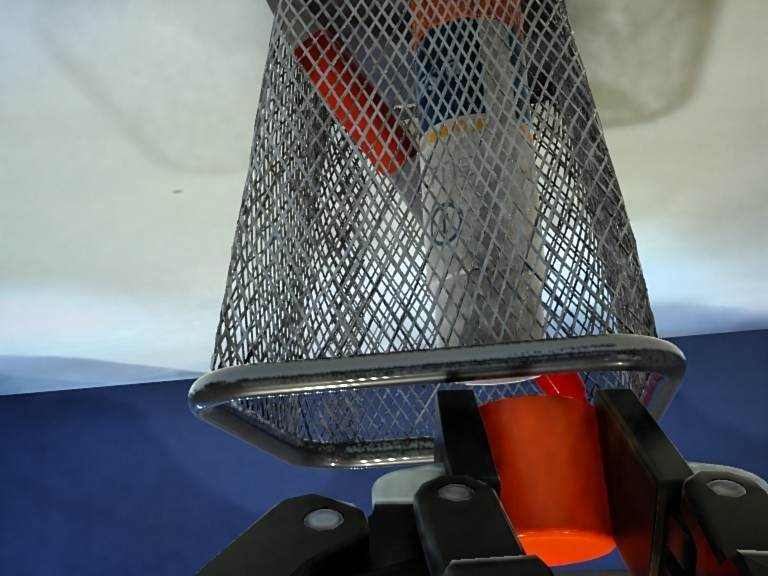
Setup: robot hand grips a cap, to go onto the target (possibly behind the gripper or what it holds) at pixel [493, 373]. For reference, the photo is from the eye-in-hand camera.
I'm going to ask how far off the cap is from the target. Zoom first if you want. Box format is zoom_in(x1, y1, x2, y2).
zoom_in(380, 226, 730, 576)
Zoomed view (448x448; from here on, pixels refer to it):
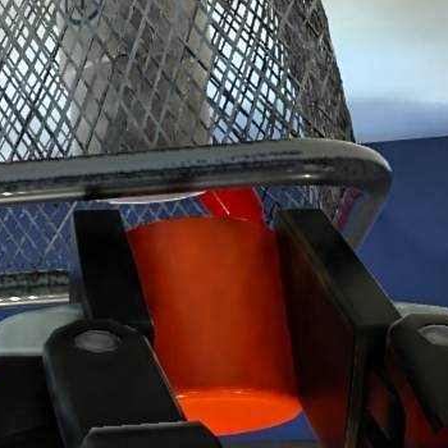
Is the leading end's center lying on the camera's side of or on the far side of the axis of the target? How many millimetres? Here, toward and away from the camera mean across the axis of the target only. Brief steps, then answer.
Leading end at (189,249), target at (145,188)
Gap along the axis ≈ 13.2 mm
Pushed straight on, it lands at (181,165)
Its miss has a component of 19.9 px towards the camera
Scale that way ≈ 1.49 px/mm
Offset = 19.9 / 1.49 = 13.4 mm
Final answer: 13.4 mm to the camera's side
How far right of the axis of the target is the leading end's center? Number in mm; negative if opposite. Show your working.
Leading end at (189,249), target at (145,188)
Gap along the axis ≈ 13.2 mm
Pushed straight on, it lands at (181,165)
Its miss has a component of 38.0 px right
Scale that way ≈ 6.23 px/mm
Offset = 38.0 / 6.23 = 6.1 mm
Final answer: 6.1
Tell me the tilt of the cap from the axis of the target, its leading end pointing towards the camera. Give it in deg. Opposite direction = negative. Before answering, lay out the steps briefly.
If it were straight, the cap would be seen about 80° from end-on
It's seen about 70° from end-on
Its back end leans 80 - 70 = 10° towards the camera, so its leading end points away from the camera
Final answer: -10
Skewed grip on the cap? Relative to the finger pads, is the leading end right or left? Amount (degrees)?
0°
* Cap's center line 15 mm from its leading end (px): (199,346)
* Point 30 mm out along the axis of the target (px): (159,372)
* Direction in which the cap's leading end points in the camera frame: [-0.02, -0.87, 0.49]
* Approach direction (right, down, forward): [-0.04, -0.94, 0.33]
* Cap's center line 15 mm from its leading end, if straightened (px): (198,350)
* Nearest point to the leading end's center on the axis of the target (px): (151,266)
